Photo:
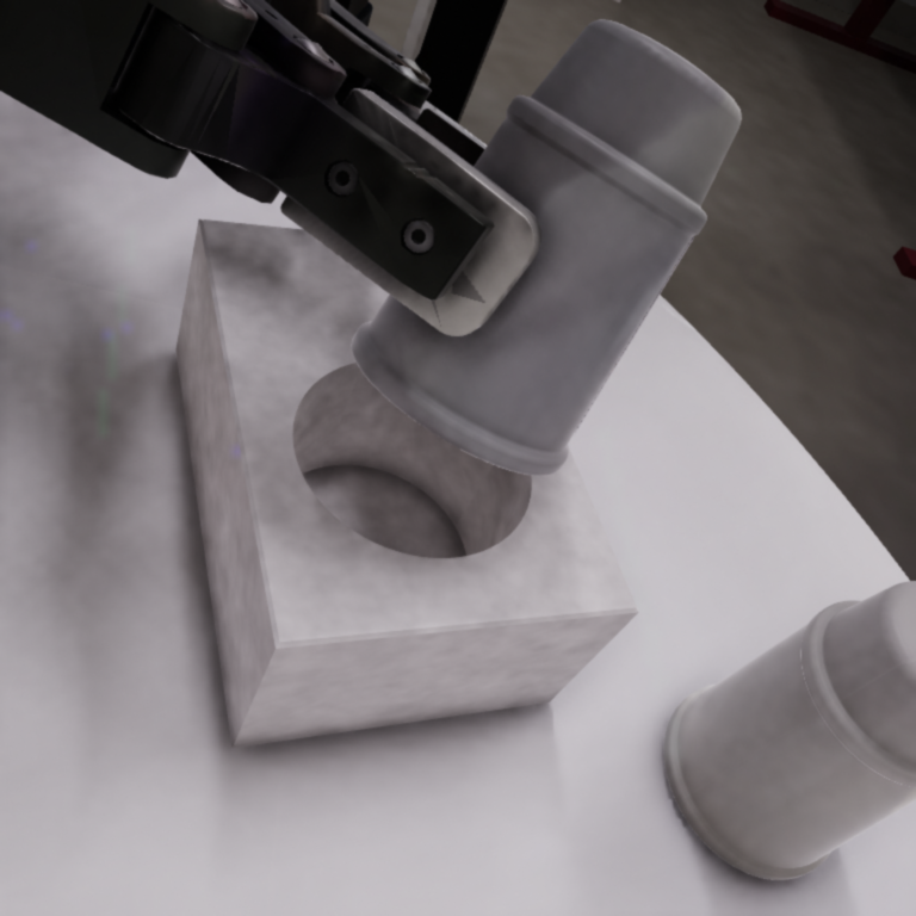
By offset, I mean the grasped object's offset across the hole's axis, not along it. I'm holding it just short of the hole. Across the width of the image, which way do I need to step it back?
To the left.
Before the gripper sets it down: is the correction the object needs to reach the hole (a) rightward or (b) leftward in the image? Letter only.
b
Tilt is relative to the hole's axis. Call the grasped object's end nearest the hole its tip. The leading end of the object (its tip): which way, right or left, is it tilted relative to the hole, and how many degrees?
Left, 3°
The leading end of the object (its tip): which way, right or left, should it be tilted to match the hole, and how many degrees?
Right, 3°
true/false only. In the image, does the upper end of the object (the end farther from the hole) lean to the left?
false
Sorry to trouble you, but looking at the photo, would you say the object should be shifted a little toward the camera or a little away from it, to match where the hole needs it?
away
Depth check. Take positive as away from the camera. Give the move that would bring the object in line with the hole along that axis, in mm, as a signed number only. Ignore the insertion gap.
+1.6
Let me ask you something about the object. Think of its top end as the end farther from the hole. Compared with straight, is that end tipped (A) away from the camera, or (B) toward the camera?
A
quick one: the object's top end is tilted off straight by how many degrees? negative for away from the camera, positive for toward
-26°
